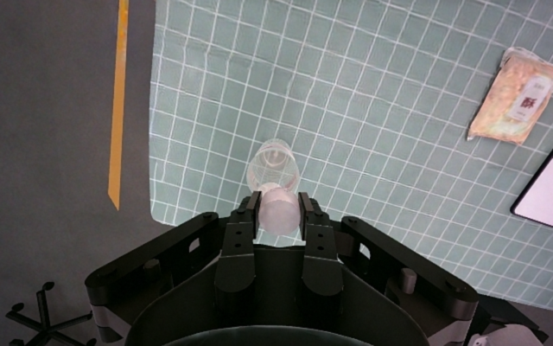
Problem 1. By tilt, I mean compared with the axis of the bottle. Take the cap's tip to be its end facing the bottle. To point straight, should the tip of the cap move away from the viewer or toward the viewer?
away
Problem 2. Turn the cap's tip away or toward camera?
away
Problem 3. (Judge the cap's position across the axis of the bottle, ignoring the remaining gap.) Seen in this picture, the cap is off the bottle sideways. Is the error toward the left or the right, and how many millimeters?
Toward the right, 8 mm
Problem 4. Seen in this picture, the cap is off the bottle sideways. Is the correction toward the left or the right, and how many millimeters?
Toward the left, 8 mm
